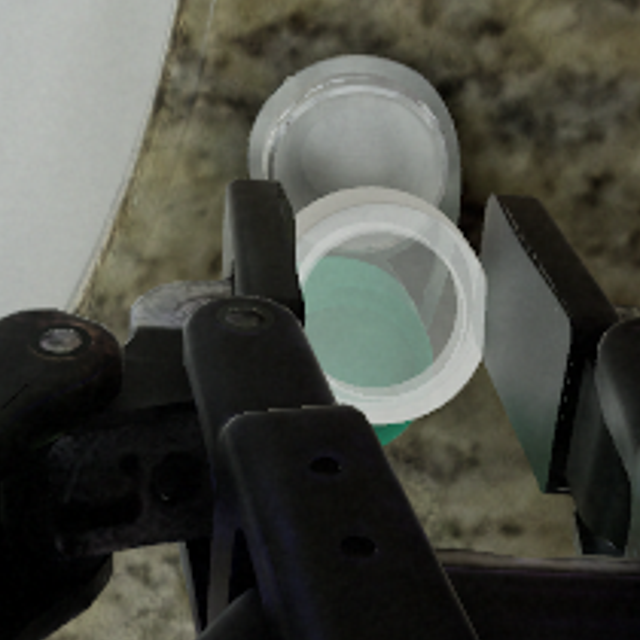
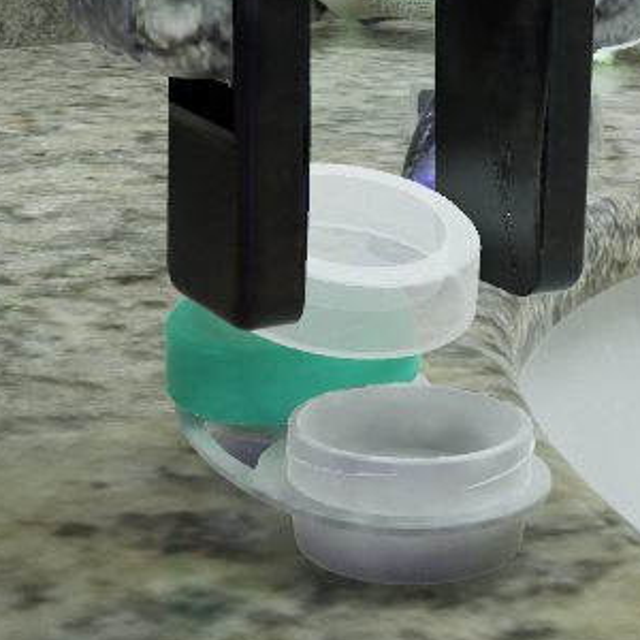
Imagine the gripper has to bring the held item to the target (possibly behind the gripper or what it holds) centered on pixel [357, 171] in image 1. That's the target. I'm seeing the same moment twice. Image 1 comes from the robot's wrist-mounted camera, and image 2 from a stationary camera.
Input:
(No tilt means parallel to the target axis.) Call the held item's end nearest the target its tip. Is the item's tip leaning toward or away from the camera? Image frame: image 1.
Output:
It's leaning away from the camera.
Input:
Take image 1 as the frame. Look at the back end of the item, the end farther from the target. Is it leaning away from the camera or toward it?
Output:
Toward it
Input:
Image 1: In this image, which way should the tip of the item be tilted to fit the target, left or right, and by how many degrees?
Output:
Right, 5 degrees
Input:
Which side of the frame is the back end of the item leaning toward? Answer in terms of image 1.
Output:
Right
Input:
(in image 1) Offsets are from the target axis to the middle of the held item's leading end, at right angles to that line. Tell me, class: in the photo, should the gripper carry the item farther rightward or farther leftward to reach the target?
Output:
It should carry it farther rightward.
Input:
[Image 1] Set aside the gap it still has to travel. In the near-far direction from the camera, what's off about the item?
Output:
It's too far from the camera.
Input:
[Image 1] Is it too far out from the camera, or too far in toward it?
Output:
Too far out from the camera, 14 mm.
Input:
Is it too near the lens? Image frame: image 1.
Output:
No
